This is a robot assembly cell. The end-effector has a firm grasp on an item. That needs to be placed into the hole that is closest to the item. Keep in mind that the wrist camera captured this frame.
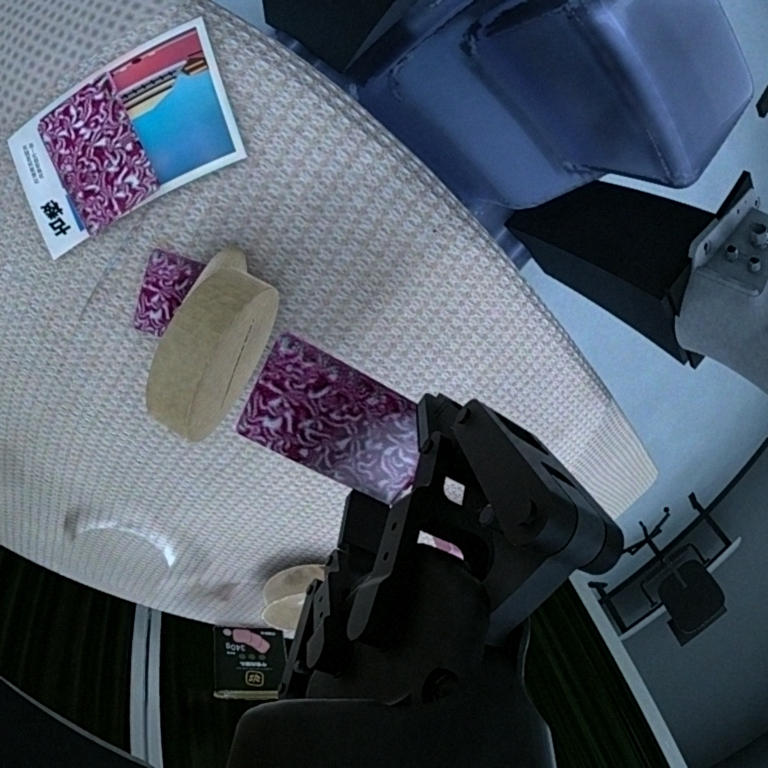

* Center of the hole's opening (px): x=235, y=367
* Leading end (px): x=255, y=383
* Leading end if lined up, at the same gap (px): x=268, y=385
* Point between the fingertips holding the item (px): x=401, y=460
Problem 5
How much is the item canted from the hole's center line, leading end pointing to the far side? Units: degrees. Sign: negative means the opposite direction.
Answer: -6
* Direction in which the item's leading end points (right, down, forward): [-0.85, -0.47, -0.22]
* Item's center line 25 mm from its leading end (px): x=305, y=411
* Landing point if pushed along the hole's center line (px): x=216, y=362
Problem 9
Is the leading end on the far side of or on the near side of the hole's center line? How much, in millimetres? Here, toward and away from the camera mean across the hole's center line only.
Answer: 34.0 mm to the near side
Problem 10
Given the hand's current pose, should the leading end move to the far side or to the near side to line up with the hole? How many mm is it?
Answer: 34.0 mm to the far side
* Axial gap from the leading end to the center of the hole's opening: 20.2 mm
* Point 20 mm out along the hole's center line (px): x=268, y=385
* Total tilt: 6 degrees
